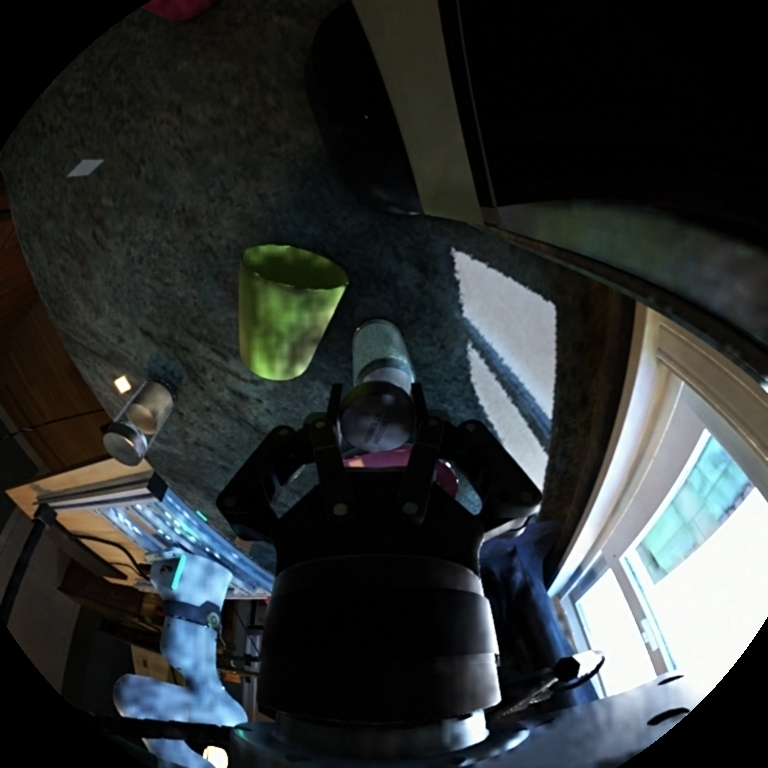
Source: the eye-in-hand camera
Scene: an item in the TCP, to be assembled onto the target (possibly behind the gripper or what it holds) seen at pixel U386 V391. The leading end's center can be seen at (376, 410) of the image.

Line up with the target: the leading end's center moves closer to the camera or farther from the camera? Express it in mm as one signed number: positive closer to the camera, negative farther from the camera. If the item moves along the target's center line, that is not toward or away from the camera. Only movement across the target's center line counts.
-2.8
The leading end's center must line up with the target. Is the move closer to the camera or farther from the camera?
Farther
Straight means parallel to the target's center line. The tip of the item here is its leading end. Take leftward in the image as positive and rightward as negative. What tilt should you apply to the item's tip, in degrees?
3°
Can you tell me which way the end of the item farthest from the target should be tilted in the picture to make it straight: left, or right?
Right
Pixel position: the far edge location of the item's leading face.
(381, 437)
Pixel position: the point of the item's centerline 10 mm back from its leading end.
(377, 421)
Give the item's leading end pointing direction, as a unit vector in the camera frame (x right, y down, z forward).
[-0.04, -0.55, 0.83]
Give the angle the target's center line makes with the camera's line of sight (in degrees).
35
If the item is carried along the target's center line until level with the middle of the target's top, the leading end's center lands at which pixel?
(374, 390)
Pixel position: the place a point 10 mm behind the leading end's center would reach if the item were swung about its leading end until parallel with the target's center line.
(378, 421)
